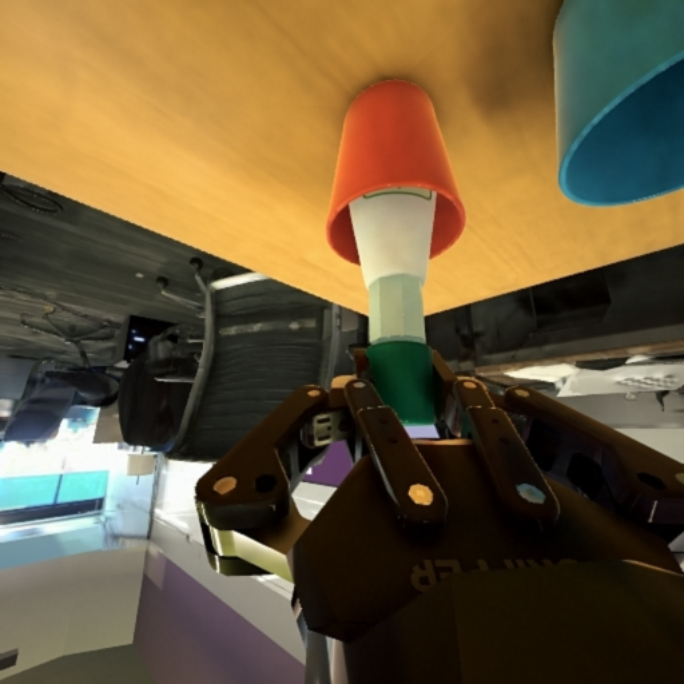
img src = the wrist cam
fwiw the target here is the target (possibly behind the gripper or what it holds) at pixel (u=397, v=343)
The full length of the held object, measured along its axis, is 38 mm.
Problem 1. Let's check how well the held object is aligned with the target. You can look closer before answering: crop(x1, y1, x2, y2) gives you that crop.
crop(290, 290, 440, 440)
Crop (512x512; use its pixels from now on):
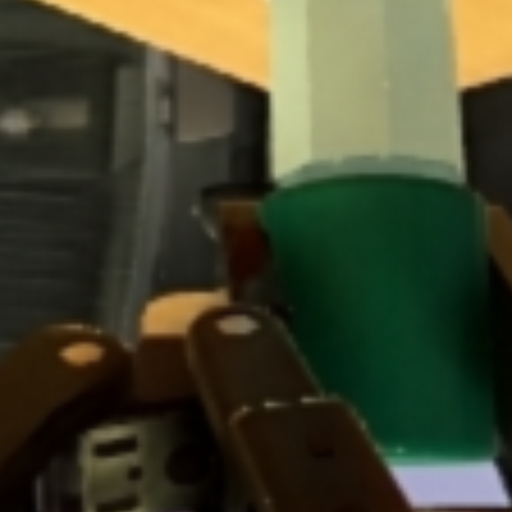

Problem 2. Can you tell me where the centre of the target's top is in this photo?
(368, 182)

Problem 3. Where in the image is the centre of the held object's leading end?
(369, 203)

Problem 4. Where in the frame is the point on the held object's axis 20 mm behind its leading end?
(373, 333)

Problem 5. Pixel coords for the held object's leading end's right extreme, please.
(486, 200)

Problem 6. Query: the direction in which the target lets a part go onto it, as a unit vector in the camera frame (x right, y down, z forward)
[0.00, -0.96, 0.28]

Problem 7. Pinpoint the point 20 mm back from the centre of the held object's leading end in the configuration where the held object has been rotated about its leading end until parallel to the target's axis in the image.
(376, 334)

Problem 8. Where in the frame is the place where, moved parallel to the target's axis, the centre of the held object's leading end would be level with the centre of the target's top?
(369, 185)

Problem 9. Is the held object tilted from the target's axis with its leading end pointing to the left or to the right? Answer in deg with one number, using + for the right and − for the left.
1

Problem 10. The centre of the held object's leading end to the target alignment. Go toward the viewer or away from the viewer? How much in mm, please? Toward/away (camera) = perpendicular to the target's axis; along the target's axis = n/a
Can't tell exactly from this view: somewhere between 11.0 mm toward and 0.0 mm. I'd look again from closer, or from another side.
